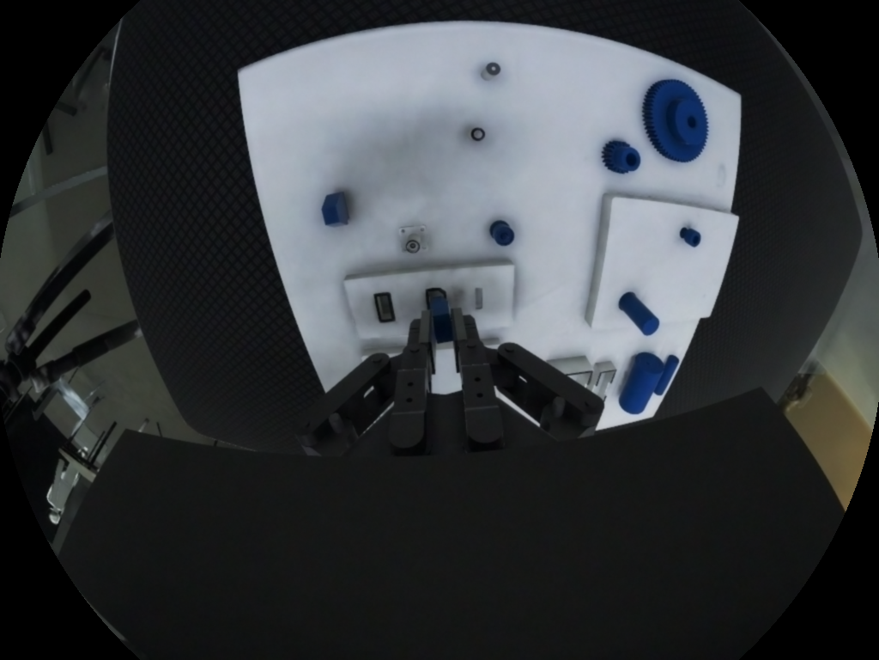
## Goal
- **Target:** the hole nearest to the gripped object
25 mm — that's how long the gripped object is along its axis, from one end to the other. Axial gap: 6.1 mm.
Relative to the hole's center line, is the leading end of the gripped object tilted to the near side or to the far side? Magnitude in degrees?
1 deg to the near side

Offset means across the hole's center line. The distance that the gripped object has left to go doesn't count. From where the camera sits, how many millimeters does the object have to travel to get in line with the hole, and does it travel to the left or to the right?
3 mm, to the left

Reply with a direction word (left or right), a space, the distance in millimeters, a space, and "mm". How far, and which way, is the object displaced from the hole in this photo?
right 3 mm
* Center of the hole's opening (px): x=436, y=302
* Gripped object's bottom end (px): x=441, y=307
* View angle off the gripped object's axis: 32 deg
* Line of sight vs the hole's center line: 30 deg
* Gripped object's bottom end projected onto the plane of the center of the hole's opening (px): x=441, y=302
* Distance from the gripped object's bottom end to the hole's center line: 3 mm
